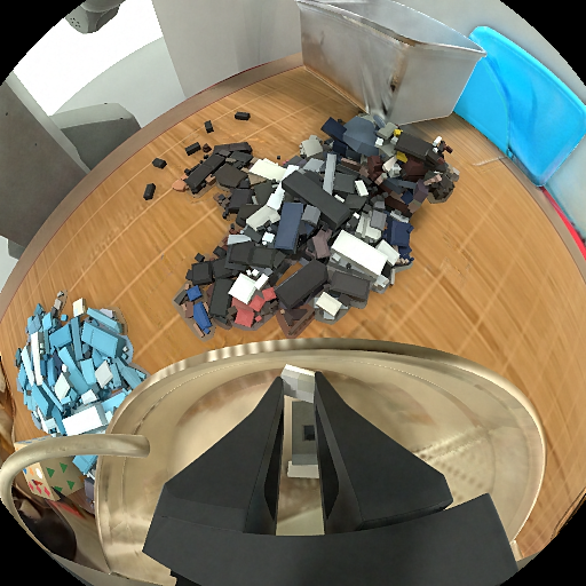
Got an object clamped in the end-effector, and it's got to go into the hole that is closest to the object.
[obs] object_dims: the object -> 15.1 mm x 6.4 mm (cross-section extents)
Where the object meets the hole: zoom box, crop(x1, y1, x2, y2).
crop(220, 340, 350, 470)
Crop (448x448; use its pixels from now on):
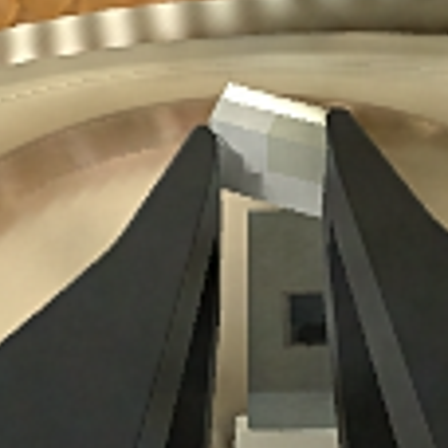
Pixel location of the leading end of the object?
(275, 185)
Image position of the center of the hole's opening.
(349, 316)
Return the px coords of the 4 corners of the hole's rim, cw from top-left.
(288, 293), (405, 288), (413, 338), (290, 344)
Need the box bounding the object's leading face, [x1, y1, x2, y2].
[215, 153, 334, 217]
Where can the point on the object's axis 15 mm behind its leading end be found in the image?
(275, 116)
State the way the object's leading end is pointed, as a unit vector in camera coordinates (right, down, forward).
[0.02, 0.85, 0.52]
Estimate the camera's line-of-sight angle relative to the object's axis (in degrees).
35 degrees
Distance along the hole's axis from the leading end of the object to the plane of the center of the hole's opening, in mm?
28.3 mm
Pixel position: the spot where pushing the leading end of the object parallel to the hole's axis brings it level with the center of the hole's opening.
(274, 304)
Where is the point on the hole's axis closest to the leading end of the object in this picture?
(363, 197)
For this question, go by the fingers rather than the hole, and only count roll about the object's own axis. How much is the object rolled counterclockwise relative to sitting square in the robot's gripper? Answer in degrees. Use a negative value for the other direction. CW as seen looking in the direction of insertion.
-20
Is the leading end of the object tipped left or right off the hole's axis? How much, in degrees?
0 degrees
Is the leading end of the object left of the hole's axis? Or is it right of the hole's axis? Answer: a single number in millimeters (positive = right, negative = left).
-12.0
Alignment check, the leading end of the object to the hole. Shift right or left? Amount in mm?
Right, 12.0 mm
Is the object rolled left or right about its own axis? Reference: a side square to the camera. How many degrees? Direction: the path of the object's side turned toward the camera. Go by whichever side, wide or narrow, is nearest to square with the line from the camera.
Left, 19 degrees
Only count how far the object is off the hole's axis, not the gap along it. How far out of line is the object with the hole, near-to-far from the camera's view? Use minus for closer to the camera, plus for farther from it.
+1.7 mm
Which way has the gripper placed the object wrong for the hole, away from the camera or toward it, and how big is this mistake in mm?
Away from the camera, 1.7 mm.
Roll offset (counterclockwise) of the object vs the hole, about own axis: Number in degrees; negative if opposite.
-21
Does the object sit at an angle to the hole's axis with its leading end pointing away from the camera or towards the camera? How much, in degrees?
Away, 9 degrees
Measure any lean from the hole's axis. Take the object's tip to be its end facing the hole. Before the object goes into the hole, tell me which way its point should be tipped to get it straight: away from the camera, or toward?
Toward
